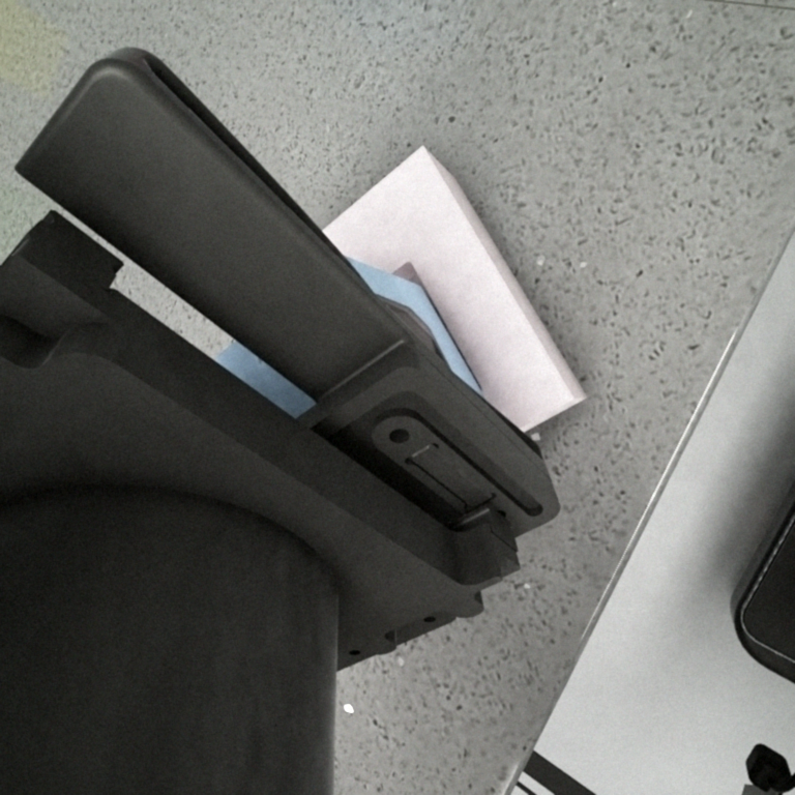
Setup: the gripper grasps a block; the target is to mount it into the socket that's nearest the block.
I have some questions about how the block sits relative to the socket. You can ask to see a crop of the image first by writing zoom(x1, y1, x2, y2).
zoom(120, 190, 540, 610)
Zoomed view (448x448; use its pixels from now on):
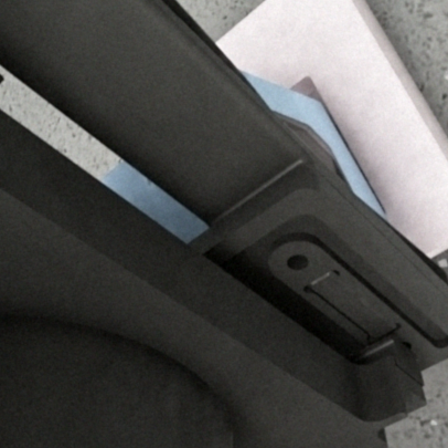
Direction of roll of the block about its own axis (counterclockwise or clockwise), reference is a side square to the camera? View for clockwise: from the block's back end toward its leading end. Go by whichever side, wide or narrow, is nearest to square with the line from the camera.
Counterclockwise
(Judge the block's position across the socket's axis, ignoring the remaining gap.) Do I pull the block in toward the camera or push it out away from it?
Push it out away from the camera, 7.1 mm.
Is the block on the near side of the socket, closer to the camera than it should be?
Yes
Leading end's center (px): (296, 212)
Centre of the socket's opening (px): (283, 184)
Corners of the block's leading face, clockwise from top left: (206, 185), (320, 100), (402, 242), (273, 318)
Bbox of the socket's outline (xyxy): [195, 74, 387, 290]
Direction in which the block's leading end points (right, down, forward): [0.44, -0.02, 0.90]
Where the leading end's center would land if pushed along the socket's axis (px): (300, 212)
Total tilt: 1°
